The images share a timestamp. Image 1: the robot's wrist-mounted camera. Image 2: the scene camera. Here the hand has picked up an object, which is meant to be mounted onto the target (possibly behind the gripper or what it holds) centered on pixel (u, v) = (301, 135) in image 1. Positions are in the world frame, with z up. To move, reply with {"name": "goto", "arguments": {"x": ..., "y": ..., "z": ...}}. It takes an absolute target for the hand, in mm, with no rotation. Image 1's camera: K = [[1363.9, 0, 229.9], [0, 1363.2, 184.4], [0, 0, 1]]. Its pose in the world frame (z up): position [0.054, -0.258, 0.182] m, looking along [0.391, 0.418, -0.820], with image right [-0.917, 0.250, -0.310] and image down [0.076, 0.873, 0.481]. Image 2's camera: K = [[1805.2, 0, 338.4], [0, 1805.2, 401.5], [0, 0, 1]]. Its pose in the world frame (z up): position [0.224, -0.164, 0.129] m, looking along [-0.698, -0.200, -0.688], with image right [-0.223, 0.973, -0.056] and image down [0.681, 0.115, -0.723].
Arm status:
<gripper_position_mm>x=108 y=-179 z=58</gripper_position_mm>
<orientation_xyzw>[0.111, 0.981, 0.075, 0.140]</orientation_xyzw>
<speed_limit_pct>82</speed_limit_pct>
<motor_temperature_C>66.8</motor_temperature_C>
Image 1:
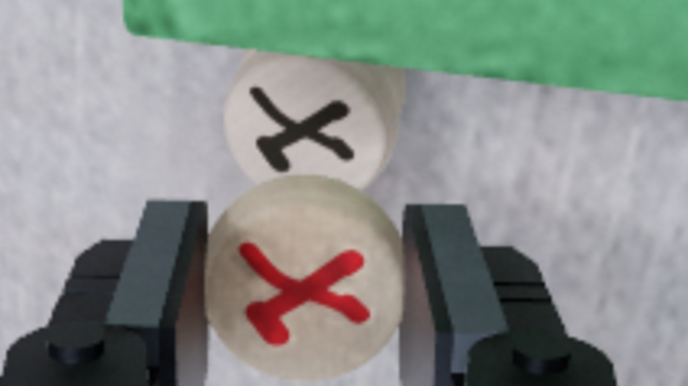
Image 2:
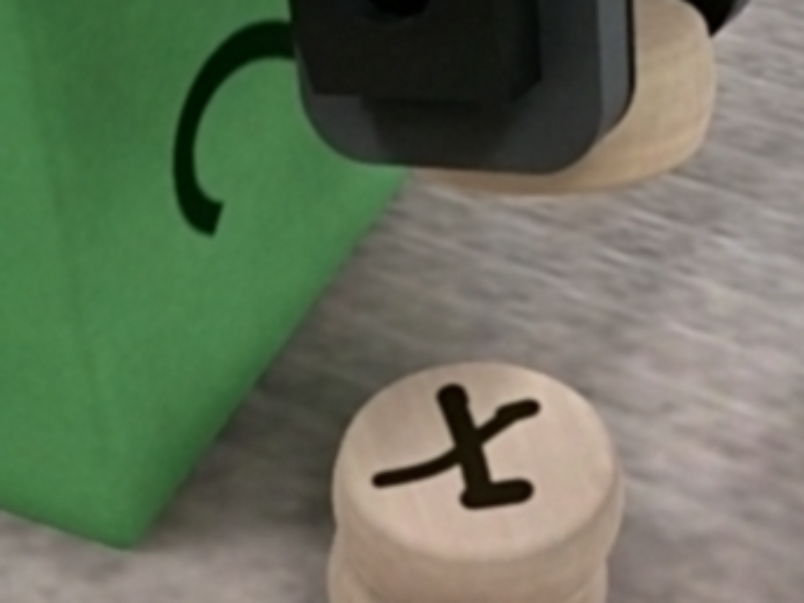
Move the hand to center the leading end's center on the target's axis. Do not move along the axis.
{"name": "goto", "arguments": {"x": 115, "y": -183, "z": 58}}
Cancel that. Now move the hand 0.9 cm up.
{"name": "goto", "arguments": {"x": 108, "y": -179, "z": 67}}
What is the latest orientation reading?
[0.111, 0.981, 0.075, 0.140]
